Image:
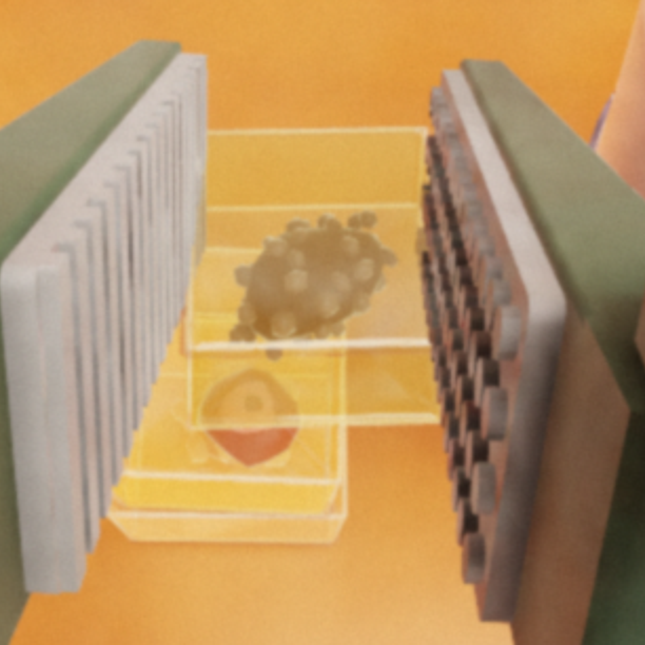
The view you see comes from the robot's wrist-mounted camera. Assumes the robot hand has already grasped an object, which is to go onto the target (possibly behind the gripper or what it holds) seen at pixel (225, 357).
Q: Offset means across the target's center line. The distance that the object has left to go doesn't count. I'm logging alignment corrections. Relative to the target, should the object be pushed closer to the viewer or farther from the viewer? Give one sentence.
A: It should be pushed closer to the viewer.
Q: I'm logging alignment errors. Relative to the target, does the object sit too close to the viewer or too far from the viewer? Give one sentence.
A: It sits too far from the viewer.
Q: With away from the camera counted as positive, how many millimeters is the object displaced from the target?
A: 3.3 mm
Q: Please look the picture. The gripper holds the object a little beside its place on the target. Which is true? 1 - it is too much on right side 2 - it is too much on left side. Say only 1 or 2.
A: 1
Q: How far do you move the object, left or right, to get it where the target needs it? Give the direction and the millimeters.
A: 10.6 mm left
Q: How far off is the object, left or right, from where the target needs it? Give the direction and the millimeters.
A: 10.6 mm right
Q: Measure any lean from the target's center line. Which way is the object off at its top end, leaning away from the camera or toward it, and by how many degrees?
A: Away from the camera, 4°
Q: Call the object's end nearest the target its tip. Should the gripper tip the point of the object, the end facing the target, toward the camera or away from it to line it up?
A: Away from it
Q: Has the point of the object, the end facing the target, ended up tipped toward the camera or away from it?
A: Toward the camera
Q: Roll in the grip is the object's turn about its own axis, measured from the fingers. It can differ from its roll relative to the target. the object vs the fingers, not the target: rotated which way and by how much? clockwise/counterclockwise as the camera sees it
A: counterclockwise, 6°
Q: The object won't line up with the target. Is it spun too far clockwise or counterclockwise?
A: It's spun 4° too far counterclockwise.
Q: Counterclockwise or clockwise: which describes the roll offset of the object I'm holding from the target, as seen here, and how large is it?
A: Counterclockwise, 4°.
